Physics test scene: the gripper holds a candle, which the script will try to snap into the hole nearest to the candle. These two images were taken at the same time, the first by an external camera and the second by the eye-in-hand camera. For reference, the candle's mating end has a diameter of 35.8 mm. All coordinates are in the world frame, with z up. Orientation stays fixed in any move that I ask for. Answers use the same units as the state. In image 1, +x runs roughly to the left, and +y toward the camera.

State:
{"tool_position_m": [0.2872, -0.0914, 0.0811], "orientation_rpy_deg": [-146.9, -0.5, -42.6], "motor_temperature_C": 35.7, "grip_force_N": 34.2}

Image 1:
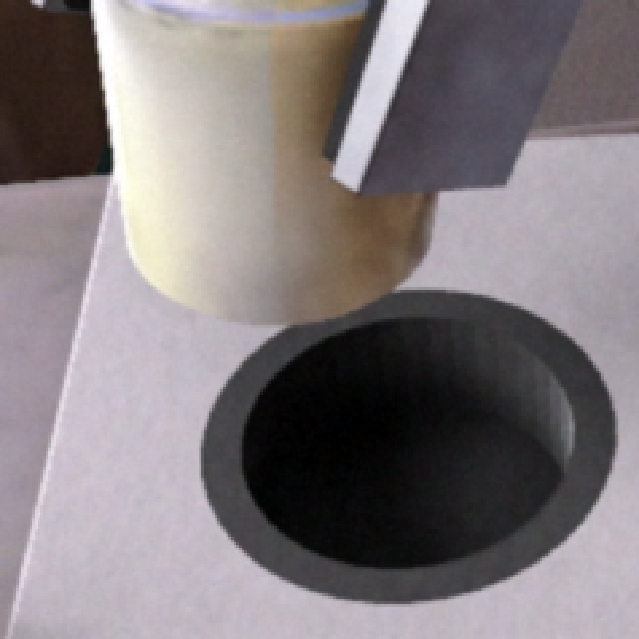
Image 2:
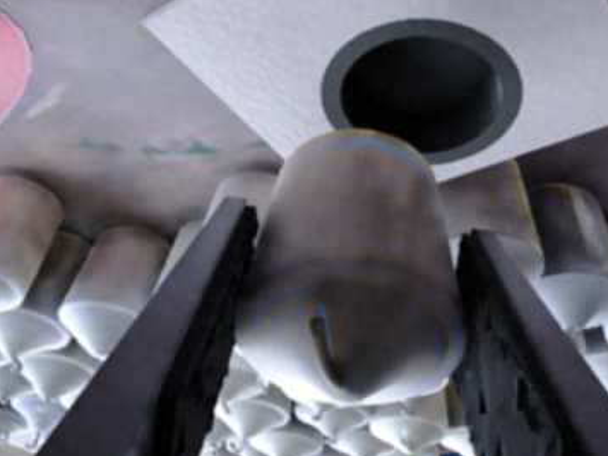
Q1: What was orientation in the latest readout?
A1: [-146.9, -0.5, -42.6]

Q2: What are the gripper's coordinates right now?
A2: [0.2872, -0.0914, 0.0811]

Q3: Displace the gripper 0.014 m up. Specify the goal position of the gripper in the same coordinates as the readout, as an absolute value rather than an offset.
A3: [0.2872, -0.0914, 0.0951]

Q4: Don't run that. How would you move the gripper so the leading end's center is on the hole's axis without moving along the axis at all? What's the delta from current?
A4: [-0.0120, 0.0068, 0.0000]
